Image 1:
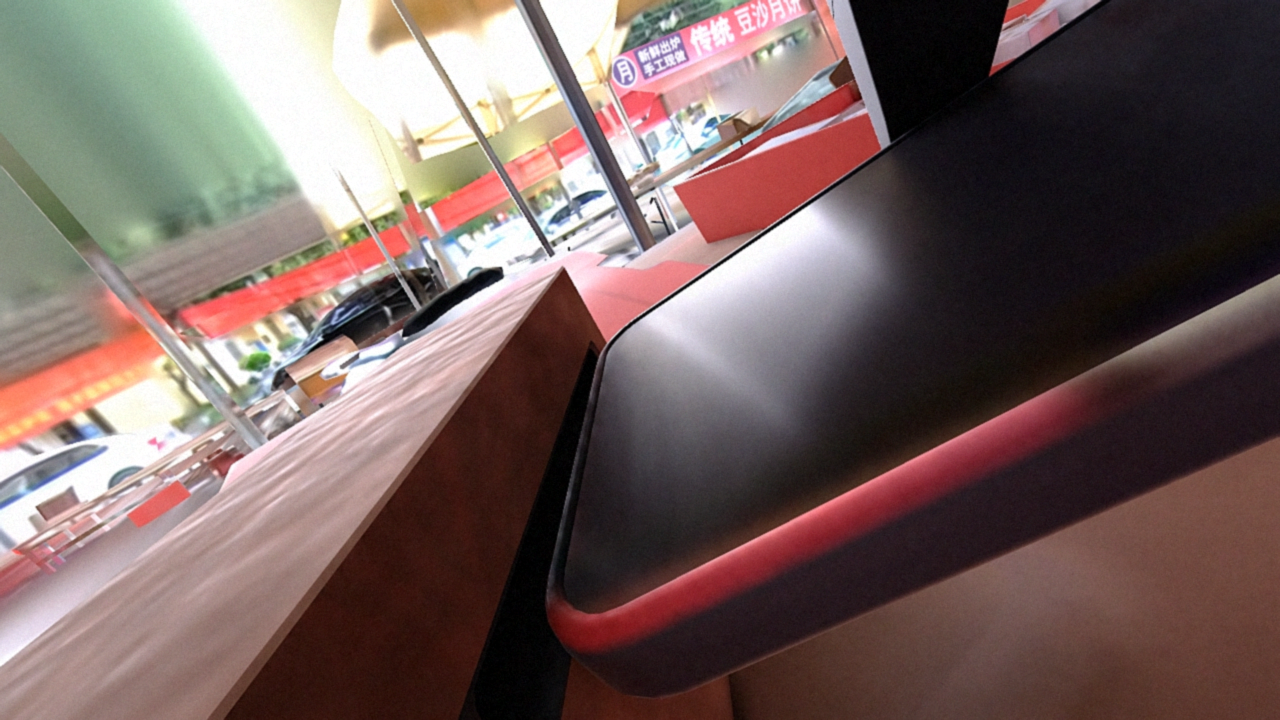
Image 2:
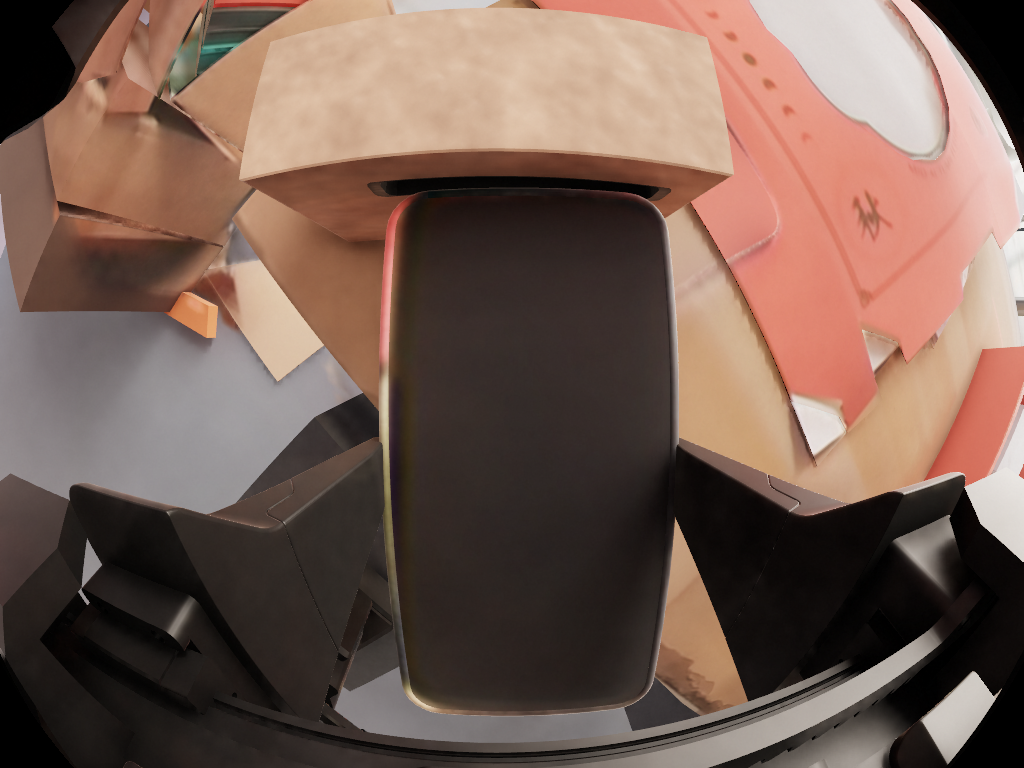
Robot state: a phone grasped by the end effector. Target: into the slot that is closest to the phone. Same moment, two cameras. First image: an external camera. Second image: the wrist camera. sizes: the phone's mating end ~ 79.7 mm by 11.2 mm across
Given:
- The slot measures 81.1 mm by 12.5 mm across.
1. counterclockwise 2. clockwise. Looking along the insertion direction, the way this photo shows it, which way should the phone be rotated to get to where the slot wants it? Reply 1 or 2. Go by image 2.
2
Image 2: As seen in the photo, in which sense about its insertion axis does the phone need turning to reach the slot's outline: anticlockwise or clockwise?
clockwise
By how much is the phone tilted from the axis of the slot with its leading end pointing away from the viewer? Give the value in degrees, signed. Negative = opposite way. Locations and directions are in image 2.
9
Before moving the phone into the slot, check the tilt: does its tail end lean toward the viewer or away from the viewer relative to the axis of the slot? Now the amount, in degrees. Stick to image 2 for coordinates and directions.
Toward, 9°
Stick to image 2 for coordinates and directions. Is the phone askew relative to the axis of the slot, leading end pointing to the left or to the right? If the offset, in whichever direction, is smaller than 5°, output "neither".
neither
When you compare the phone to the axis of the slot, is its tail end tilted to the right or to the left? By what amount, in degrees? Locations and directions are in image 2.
Right, 1°
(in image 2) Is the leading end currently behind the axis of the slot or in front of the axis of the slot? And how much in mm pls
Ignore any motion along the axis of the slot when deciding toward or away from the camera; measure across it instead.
Behind, 0.2 mm
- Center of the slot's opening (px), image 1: (577, 472)
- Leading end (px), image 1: (594, 459)
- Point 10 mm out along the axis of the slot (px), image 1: (633, 449)
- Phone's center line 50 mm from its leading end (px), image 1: (882, 284)
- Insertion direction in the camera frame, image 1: [-0.89, 0.40, 0.21]
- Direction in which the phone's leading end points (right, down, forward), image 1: [-0.81, 0.53, 0.26]
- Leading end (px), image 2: (527, 193)
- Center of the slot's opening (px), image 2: (521, 184)
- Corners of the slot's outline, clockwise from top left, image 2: (377, 182), (662, 187), (647, 200), (388, 196)
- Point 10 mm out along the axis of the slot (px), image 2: (521, 216)
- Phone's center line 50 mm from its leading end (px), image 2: (530, 365)
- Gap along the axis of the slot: 2.7 mm
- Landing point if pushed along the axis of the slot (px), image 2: (527, 185)
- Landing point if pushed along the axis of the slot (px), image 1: (579, 465)
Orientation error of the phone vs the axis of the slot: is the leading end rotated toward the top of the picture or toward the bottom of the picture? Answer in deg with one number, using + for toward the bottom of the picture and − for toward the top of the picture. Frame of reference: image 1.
8
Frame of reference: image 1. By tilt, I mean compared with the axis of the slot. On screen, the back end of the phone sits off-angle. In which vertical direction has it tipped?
Up
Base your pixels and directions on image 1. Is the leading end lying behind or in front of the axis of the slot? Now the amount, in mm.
Behind, 1.7 mm
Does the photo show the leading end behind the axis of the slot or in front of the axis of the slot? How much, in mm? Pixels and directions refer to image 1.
Behind, 1.7 mm
